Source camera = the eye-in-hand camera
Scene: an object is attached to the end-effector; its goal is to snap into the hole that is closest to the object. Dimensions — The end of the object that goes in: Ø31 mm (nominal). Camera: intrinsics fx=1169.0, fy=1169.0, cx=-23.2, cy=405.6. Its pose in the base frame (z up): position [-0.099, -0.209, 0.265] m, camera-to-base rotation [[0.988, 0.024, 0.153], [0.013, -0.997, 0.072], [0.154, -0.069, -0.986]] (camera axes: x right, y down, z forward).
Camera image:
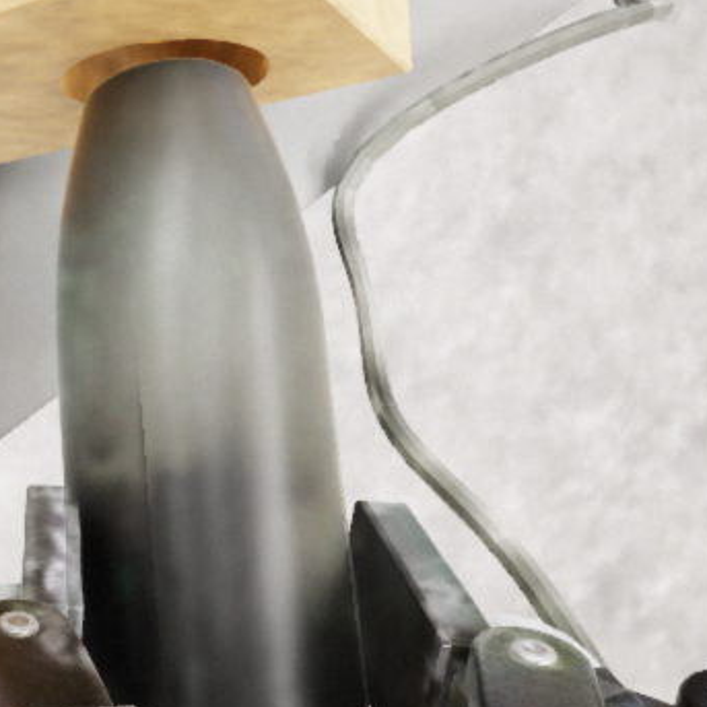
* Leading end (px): (164, 92)
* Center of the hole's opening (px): (164, 77)
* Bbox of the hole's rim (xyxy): [61, 38, 270, 110]
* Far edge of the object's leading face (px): (166, 126)
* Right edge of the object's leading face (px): (248, 81)
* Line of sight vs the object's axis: 64°
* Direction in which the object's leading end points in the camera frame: [-0.05, -0.98, 0.20]
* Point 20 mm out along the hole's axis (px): (169, 205)
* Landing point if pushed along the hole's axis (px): (164, 76)
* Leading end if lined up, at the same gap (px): (164, 93)
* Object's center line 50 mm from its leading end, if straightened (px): (177, 417)
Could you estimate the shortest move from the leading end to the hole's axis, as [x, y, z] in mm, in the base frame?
[0.2, 0.0, -0.6]
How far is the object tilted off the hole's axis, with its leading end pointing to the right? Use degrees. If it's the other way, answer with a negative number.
-3
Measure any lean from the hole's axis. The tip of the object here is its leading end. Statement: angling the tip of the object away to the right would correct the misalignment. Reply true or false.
true
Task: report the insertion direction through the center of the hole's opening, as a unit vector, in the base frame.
[-0.04, 1.00, 0.00]
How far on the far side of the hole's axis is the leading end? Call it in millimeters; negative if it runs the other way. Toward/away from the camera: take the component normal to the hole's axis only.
-0.7
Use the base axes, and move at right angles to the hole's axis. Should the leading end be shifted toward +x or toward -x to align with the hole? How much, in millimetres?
+x, 0.2 mm
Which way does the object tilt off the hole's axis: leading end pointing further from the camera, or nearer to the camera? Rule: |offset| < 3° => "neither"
Further
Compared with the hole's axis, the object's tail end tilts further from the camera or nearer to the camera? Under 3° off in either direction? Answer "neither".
Nearer
